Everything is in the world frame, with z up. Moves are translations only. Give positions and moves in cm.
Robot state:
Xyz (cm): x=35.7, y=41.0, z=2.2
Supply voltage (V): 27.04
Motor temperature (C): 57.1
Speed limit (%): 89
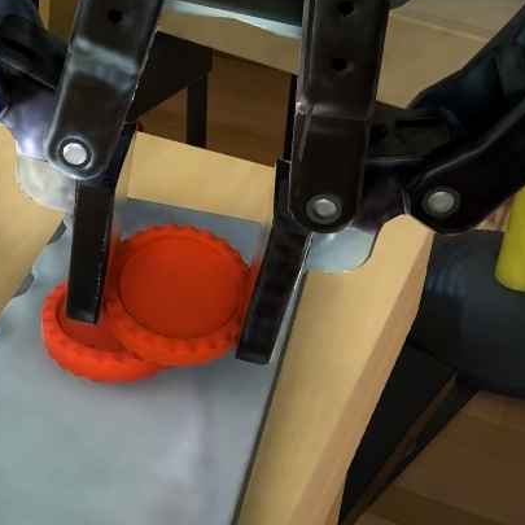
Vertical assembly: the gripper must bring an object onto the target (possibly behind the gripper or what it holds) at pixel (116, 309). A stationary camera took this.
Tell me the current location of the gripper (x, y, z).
x=35.7, y=41.0, z=2.2

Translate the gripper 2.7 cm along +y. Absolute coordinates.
x=35.7, y=43.7, z=2.2

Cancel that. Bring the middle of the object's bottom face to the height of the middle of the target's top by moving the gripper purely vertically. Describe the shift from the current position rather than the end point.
x=0.0, y=0.0, z=-0.5
